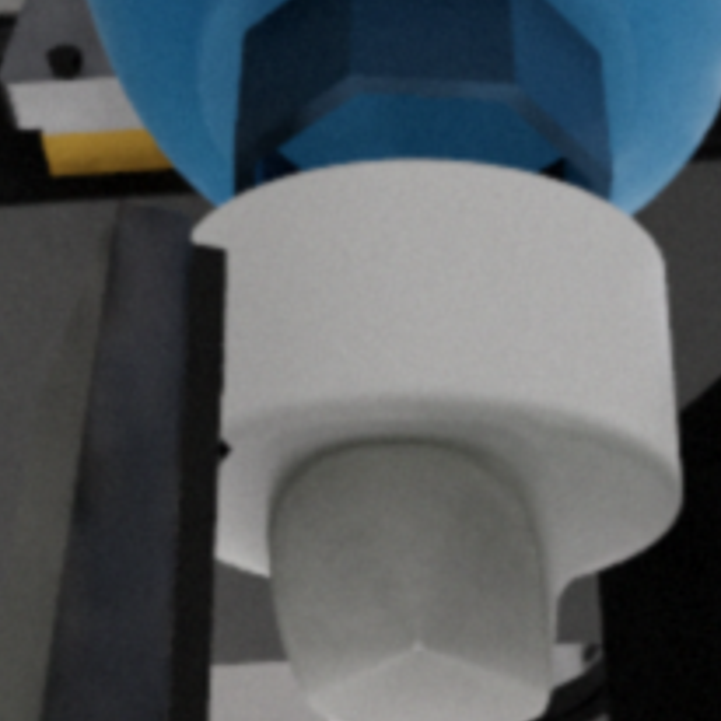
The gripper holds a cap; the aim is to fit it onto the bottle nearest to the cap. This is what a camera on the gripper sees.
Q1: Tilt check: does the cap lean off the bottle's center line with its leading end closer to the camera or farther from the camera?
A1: Closer
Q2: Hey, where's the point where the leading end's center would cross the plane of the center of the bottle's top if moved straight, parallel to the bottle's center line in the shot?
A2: (422, 222)
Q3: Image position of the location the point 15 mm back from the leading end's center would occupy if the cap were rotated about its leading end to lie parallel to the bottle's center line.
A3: (425, 468)
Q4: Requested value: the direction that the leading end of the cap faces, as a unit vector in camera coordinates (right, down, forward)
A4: [-0.01, -0.92, 0.40]
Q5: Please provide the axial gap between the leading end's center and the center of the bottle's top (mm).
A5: 5.9
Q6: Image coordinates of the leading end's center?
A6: (423, 286)
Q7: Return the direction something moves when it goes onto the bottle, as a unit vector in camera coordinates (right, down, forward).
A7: [-0.04, -0.77, 0.64]
